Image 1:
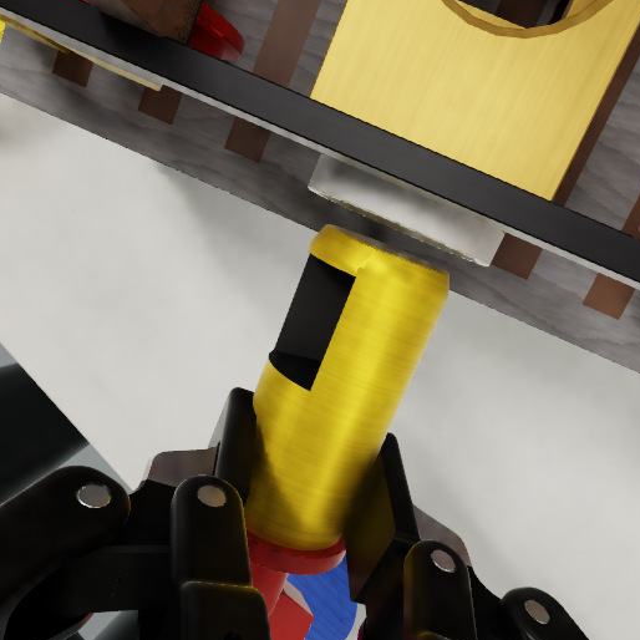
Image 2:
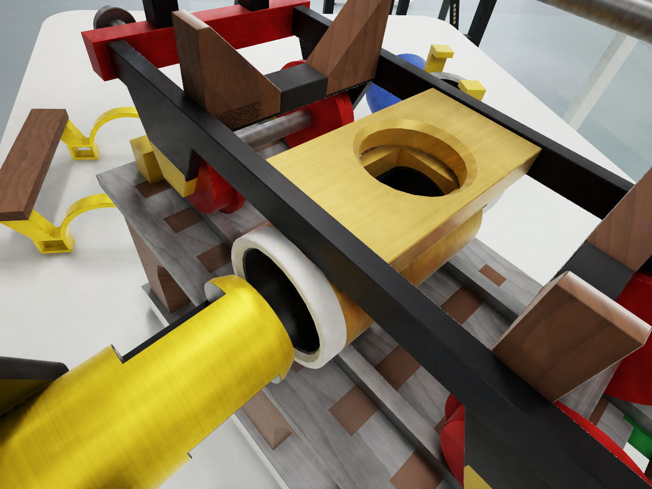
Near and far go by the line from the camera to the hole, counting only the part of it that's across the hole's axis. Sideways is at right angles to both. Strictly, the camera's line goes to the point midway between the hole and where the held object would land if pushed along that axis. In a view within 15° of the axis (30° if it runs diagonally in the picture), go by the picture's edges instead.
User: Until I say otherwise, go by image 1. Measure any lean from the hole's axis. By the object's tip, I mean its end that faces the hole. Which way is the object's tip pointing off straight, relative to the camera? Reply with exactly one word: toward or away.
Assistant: toward

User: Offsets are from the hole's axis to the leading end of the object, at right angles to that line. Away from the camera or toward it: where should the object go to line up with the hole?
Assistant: Toward it

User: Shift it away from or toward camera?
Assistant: Toward

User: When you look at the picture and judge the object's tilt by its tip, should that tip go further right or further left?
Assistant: The tip should go further right.

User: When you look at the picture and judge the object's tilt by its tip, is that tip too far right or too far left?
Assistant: The tip is too far left.

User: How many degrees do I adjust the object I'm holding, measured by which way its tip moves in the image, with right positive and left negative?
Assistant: 2°
